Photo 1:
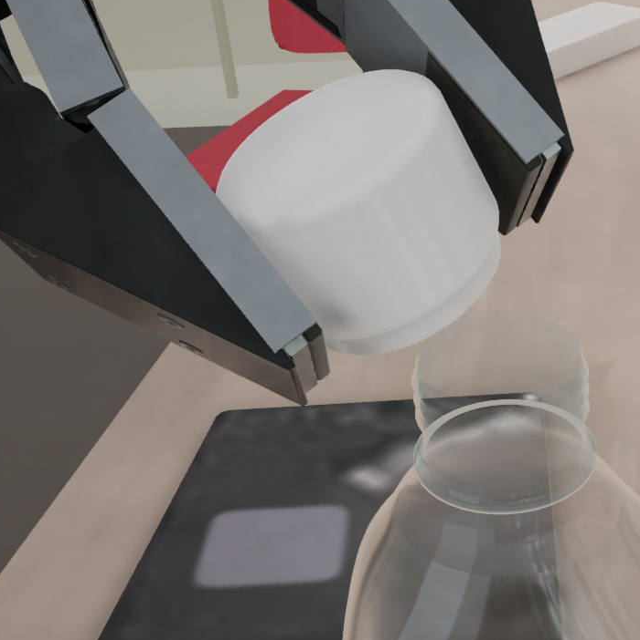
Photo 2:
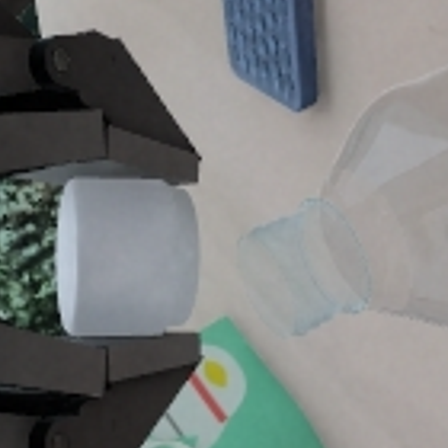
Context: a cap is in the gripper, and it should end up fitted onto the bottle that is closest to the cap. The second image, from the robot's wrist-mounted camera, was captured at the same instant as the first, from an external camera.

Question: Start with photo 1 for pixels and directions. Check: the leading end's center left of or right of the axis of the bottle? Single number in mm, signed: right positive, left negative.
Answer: -12.8
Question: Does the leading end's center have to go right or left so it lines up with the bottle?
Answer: right
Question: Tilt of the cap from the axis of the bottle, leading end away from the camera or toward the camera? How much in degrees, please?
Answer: away, 11°
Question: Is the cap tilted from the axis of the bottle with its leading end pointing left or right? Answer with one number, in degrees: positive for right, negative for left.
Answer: 20
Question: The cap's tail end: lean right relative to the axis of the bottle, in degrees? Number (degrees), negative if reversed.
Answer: -20
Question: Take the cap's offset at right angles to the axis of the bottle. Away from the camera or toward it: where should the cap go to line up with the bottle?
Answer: Away from it
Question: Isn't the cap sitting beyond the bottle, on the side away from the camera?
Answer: No
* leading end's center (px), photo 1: x=404, y=280
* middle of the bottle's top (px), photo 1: x=499, y=366
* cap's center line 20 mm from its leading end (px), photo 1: x=338, y=167
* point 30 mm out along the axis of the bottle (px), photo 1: x=489, y=180
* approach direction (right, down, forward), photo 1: [0.07, 0.87, 0.49]
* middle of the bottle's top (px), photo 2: x=272, y=283
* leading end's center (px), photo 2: x=179, y=256
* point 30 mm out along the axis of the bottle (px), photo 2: x=153, y=339
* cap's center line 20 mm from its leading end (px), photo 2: x=86, y=256
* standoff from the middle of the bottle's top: 18.3 mm
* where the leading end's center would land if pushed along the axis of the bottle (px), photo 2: x=252, y=225
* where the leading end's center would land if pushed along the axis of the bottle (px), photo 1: x=415, y=391
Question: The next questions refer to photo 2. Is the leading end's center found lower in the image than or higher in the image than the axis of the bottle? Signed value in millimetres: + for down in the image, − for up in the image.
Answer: -13.6
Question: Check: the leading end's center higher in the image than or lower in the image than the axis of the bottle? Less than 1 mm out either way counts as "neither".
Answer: higher
